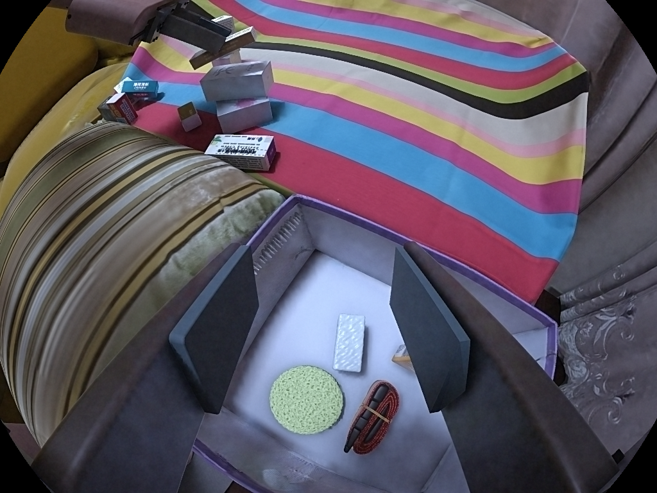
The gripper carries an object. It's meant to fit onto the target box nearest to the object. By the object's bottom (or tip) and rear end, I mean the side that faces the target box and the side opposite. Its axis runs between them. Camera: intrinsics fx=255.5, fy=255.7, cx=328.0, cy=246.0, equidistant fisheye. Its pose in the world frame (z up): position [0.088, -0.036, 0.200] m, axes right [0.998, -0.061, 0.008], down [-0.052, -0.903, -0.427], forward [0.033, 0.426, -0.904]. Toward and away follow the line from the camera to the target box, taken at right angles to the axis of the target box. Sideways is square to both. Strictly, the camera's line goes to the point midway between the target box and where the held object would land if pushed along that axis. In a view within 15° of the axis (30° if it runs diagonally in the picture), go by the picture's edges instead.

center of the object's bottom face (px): (225,51)
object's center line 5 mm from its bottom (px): (224,48)
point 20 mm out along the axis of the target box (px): (231,56)
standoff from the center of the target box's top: 29 mm
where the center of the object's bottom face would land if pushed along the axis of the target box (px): (230,71)
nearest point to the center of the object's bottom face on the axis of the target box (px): (229,50)
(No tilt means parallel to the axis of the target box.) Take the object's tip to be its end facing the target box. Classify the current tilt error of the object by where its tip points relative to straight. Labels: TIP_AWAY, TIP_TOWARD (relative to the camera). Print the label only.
TIP_TOWARD
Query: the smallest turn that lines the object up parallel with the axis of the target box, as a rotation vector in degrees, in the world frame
[2, 14, 0]
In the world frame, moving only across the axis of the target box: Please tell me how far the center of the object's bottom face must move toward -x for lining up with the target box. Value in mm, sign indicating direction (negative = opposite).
-4
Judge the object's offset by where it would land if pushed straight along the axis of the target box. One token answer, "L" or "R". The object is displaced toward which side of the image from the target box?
L
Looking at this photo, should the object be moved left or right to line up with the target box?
It should be moved right.
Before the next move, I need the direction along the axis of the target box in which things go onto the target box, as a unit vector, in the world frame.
[0.00, 0.00, -1.00]
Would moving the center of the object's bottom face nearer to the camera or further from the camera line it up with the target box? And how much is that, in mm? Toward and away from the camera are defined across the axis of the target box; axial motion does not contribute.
Unclear from this view: somewhere between 4 mm nearer and 11 mm further. A closer look or another angle would help.
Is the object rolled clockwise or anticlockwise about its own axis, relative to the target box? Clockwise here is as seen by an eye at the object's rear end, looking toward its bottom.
anticlockwise
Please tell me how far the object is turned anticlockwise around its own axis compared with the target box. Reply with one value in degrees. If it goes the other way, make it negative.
14.4
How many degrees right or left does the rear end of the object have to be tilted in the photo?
12.3° right.
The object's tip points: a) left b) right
b
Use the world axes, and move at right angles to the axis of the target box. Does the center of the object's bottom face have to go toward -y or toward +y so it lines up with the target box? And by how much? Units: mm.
Hard to tell from this view: somewhere between 3 mm -y and 9 mm +y. A closer look or another angle would help.
